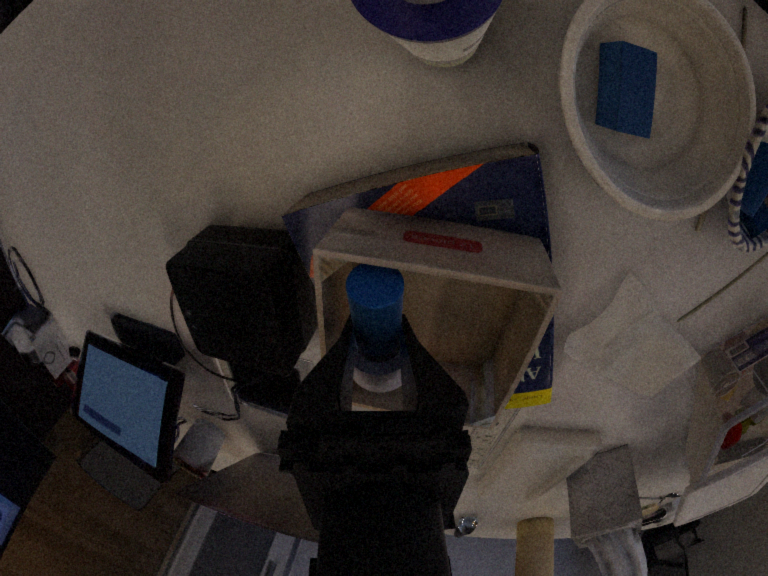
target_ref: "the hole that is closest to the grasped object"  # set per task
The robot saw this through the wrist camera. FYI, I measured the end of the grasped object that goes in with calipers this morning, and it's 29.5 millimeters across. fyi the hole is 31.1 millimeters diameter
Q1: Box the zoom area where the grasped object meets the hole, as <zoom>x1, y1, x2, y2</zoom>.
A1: <zoom>290, 270, 410, 390</zoom>
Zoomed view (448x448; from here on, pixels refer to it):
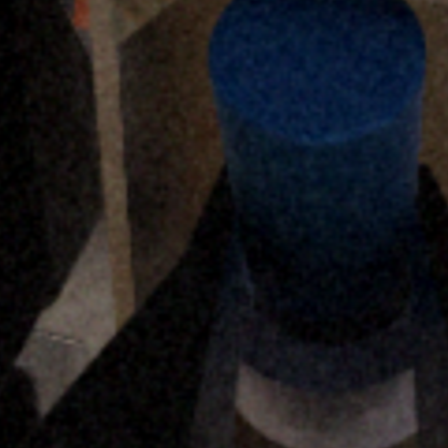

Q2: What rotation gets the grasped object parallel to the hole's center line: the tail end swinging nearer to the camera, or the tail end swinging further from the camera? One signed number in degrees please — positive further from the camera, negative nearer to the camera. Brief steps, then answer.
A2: If it were straight, the grasped object would be seen about 28° from end-on
It's seen about 26° from end-on
Its tail end leans 28 - 26 = 2° nearer to the camera, so its leading end points further from the camera
Answer: 2

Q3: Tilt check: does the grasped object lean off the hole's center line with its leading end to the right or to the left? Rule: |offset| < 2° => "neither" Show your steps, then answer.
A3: Leading end at (328, 245)
50 mm back along its center line: (318, 88)
If it were straight, that would be at (314, 80)
The difference has a component of 2.6 px to the right
At about 7.13 px/mm, that's 2.6 / 7.13 = 0.4 mm
Its tail end leans asin(0.4 / 50) = 0° that way
Answer: neither

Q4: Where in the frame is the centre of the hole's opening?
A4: (331, 264)

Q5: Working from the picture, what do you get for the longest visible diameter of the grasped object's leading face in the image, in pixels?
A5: 169 px

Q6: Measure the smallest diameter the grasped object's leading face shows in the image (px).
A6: 150 px

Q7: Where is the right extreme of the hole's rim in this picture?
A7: (419, 257)

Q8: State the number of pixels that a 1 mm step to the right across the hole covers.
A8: 5.7

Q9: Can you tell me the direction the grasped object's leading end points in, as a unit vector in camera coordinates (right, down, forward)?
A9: [0.01, 0.56, 0.83]

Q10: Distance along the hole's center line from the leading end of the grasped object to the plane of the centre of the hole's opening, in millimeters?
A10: 4.3 mm

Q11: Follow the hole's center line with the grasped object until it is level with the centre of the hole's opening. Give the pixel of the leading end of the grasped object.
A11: (329, 256)
